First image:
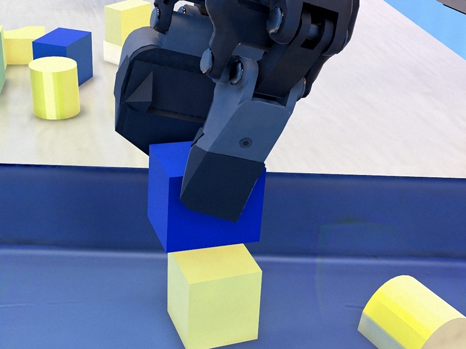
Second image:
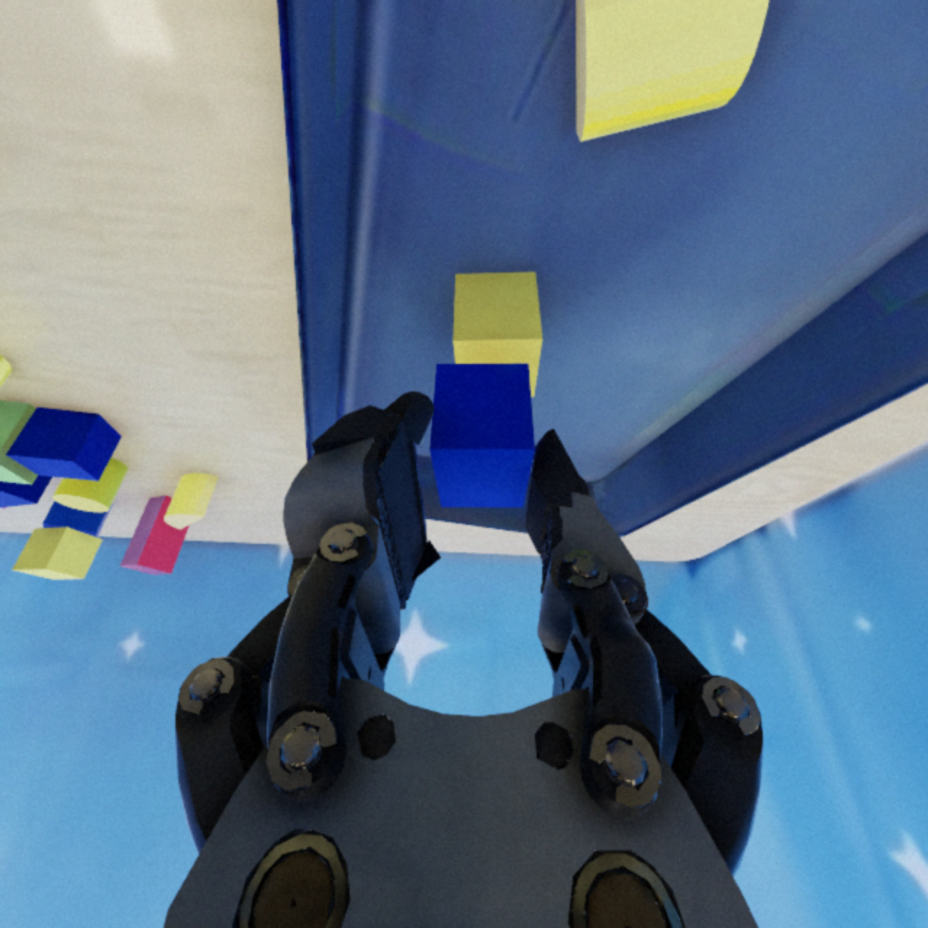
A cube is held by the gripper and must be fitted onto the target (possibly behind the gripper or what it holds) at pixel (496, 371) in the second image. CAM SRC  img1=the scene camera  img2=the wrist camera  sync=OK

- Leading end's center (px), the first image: (202, 228)
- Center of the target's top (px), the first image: (213, 257)
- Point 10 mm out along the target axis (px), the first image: (214, 234)
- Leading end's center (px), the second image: (482, 402)
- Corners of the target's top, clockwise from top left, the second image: (452, 340), (543, 338), (534, 397), (458, 398)
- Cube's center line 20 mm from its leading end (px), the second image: (482, 453)
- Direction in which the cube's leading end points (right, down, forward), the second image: [0.03, -0.86, 0.51]
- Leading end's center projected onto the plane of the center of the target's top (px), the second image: (482, 377)
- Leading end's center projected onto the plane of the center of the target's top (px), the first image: (201, 252)

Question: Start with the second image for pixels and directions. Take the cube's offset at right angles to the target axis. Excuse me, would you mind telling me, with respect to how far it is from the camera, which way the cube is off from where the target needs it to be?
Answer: Too far from the camera

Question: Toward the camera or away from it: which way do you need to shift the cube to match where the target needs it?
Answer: Toward

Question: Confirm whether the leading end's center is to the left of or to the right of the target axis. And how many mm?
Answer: 4.9 mm left

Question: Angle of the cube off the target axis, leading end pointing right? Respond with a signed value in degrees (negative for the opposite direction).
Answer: 0

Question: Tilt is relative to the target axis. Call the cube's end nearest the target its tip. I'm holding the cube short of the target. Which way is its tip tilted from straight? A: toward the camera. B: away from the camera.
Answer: B
